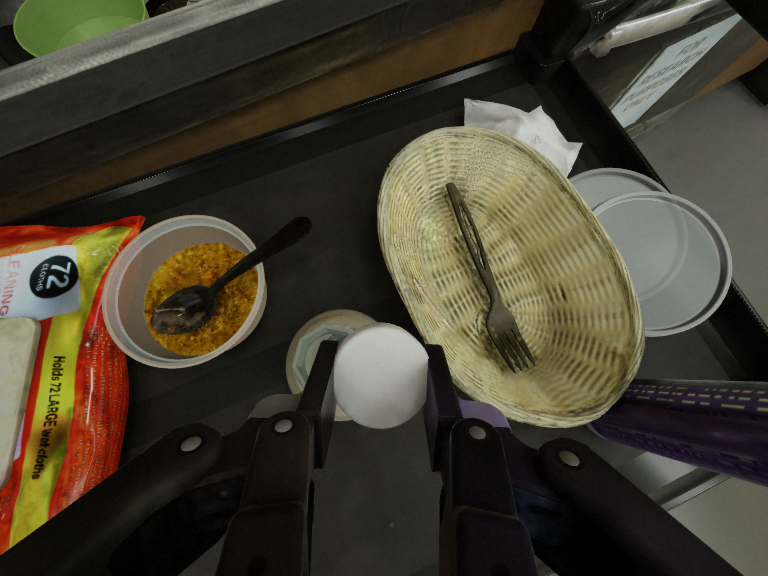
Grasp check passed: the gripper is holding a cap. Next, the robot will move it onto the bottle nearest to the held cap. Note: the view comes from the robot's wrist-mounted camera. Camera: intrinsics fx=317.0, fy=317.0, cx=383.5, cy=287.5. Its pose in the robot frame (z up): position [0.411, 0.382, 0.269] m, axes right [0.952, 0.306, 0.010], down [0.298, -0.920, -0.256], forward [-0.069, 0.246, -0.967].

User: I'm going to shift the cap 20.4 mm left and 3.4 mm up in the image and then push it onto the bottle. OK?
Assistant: No. Tilt the cap's rear end 4° left and 13° up in the image, pivoting on its leading end. Then make that move, and push it straight on.

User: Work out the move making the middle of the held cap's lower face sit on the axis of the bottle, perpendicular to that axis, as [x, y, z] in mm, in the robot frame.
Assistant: [-20.4, -3.0, 0.0]

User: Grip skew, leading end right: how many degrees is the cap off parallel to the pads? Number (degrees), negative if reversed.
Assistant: -3

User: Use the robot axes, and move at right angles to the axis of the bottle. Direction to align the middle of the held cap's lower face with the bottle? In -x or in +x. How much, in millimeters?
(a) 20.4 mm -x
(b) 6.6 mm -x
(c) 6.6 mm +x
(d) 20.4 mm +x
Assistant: a

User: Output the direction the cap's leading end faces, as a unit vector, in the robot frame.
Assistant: [-0.13, 0.19, -0.97]

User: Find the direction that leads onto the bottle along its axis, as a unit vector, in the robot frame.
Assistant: [0.00, 0.00, -1.00]

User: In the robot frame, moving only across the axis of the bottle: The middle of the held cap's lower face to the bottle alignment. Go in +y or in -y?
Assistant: -y

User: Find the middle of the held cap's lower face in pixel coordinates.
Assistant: [379, 368]

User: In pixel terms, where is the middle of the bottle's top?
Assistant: [328, 359]

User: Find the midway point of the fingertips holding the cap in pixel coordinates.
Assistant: [381, 363]

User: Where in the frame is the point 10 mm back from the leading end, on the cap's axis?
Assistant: [381, 374]

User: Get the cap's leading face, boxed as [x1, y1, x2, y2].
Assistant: [333, 322, 425, 415]

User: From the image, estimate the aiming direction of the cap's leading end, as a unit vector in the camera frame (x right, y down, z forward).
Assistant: [-0.07, 0.04, 1.00]

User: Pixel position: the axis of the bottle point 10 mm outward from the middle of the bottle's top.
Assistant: [323, 358]

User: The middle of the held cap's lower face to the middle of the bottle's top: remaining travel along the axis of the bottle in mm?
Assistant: Hard to tell from nearly end-on: about 0 to 10 mm. A look from the side would help.

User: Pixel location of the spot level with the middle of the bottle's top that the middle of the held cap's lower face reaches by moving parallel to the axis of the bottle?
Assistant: [379, 368]

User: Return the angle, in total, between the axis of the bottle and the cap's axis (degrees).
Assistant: 13°
